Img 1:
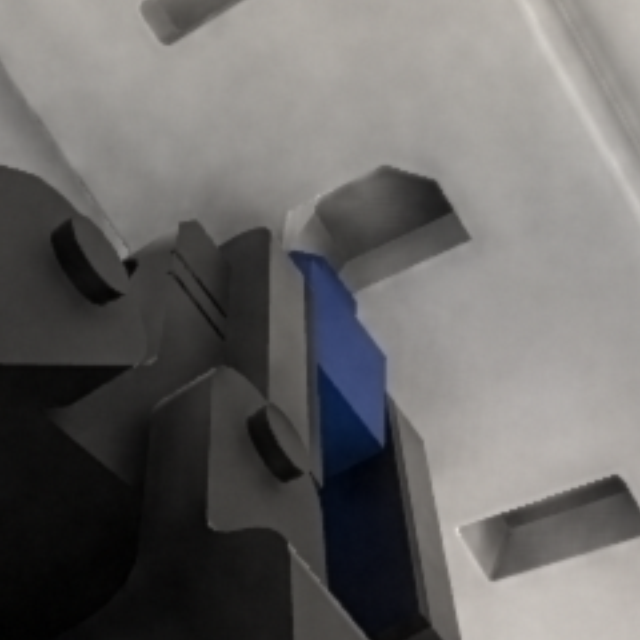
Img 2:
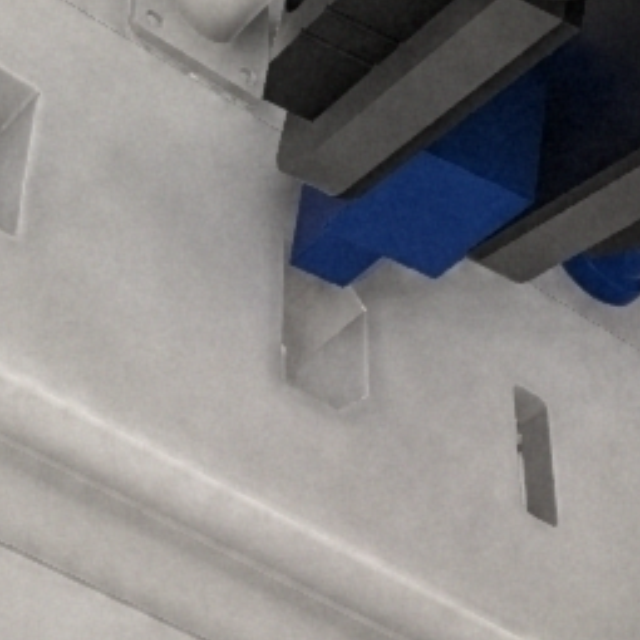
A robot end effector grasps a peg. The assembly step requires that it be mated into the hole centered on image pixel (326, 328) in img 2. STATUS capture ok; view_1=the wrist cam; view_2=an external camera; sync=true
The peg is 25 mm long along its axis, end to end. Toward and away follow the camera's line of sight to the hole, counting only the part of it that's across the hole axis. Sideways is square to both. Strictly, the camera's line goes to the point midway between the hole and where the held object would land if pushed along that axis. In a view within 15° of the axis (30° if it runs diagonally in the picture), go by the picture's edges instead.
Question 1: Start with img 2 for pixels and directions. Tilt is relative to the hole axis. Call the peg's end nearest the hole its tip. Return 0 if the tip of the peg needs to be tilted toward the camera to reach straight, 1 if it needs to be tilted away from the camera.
0
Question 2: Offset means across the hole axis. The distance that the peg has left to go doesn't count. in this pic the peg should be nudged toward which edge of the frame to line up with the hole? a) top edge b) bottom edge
b
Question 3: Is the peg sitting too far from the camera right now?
Yes
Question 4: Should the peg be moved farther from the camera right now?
No
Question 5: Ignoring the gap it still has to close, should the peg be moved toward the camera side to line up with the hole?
Yes
